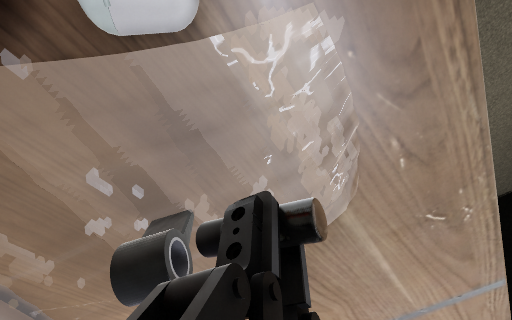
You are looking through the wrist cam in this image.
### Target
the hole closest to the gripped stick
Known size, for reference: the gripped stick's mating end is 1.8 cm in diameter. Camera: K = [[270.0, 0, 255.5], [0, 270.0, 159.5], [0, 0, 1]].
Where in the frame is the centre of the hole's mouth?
(179, 258)

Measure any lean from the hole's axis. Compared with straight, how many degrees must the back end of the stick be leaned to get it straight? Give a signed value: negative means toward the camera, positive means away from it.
+22.4°

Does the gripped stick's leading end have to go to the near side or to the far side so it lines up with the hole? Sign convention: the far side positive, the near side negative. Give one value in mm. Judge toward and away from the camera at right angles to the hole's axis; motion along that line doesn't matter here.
+8.6

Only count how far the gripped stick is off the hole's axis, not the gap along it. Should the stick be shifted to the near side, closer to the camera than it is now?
No

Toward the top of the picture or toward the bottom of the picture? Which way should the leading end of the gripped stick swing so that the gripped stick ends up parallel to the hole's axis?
Down

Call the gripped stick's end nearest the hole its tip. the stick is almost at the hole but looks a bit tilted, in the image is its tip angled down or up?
its tip is angled up.

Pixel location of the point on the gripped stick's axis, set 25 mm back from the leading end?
(246, 232)

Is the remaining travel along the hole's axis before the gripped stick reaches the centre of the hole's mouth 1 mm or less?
No

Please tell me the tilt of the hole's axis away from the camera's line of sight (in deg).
65.4

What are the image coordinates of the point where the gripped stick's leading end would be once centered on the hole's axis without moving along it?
(214, 248)

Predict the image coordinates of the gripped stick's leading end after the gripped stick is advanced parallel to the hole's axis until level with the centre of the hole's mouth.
(170, 250)

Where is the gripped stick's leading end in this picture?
(206, 239)

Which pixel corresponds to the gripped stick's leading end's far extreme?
(217, 237)

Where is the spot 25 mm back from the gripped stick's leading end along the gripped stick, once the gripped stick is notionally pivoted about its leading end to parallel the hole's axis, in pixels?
(252, 226)

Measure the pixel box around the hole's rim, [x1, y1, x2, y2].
[170, 240, 188, 278]

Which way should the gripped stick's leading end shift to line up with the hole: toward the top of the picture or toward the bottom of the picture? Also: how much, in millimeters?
5.5 mm down
